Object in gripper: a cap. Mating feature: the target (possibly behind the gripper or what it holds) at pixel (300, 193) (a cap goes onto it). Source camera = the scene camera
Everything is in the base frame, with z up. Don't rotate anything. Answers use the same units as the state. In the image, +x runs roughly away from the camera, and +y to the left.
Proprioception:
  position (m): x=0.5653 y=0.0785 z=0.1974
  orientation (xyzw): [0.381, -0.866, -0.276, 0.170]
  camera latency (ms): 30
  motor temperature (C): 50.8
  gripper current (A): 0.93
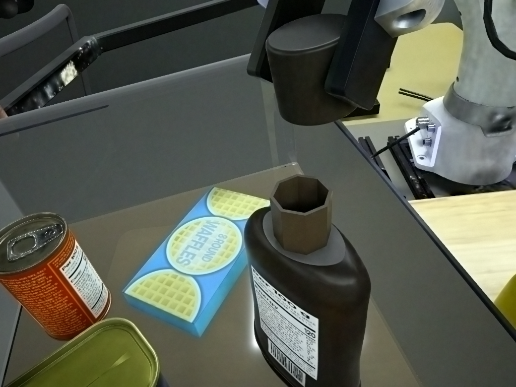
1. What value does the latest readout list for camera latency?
30 ms
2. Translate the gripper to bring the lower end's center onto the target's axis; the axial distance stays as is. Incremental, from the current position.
x=-0.0140 y=0.0078 z=0.0000
